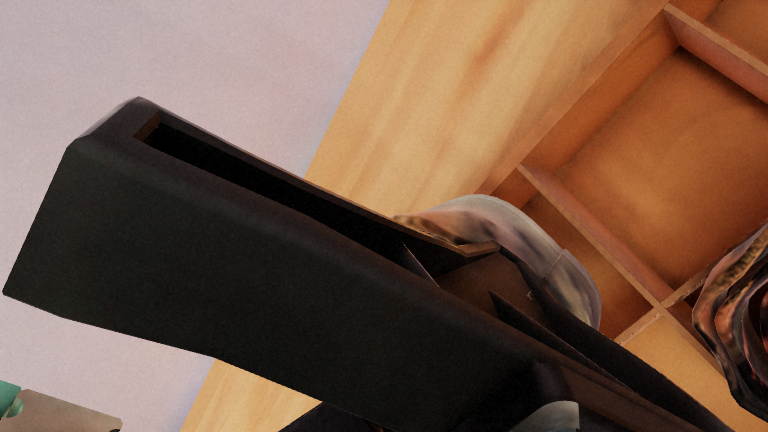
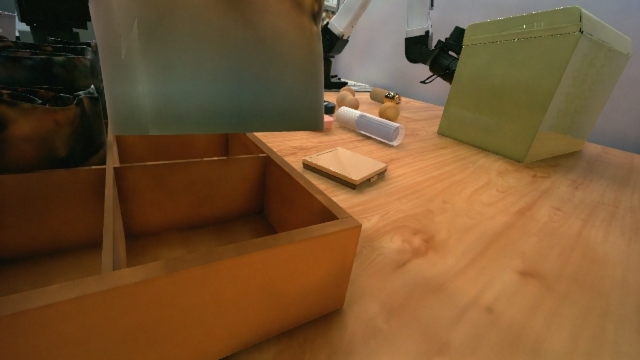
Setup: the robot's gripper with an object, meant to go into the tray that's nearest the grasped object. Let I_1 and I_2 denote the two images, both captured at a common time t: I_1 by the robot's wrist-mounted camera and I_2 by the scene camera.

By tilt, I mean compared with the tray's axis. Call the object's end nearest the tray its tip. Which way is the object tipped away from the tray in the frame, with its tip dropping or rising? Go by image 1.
rising
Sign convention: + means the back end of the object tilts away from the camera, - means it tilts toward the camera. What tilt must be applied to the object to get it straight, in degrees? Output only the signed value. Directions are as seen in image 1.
+8
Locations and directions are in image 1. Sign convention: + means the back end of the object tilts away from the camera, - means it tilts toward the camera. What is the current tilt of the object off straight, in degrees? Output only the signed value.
-8
